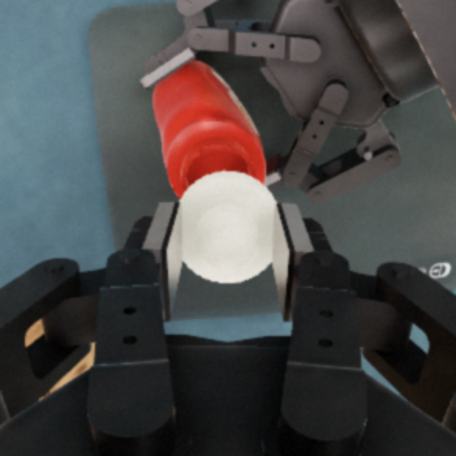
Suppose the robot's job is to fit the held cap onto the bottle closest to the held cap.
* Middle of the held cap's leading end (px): (227, 223)
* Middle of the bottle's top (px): (218, 180)
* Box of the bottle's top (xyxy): [181, 144, 255, 214]
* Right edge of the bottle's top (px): (256, 173)
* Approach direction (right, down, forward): [-0.05, -0.43, 0.90]
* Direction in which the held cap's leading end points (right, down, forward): [0.04, -0.22, 0.98]
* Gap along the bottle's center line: 21.9 mm
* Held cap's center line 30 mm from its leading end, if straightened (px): (235, 263)
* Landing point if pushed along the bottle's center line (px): (223, 201)
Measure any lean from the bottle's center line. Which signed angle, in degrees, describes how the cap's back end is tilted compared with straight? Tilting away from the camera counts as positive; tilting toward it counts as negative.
-14°
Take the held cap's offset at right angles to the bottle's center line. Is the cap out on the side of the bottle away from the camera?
Yes
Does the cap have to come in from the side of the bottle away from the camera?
Yes
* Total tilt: 14°
